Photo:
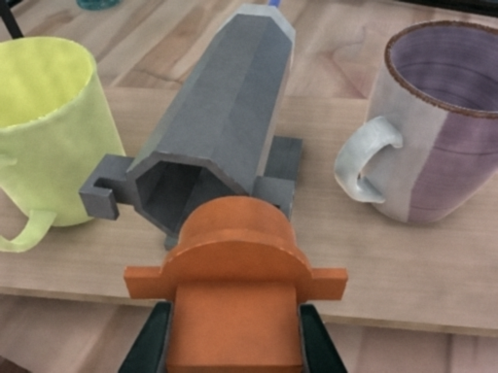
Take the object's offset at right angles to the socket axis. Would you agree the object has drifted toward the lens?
Yes
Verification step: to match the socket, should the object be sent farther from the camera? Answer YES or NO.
YES
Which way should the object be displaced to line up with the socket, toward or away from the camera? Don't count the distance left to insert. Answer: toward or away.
away
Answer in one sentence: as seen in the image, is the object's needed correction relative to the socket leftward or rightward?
Its needed correction is leftward.
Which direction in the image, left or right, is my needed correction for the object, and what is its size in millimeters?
Left, 20.4 mm
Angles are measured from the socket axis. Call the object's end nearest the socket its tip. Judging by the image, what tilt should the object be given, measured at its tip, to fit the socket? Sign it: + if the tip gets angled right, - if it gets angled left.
10.7°
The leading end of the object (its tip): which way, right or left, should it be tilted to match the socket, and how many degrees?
Right, 10.7°
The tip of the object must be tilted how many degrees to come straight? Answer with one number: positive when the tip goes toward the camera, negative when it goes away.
+4.2°
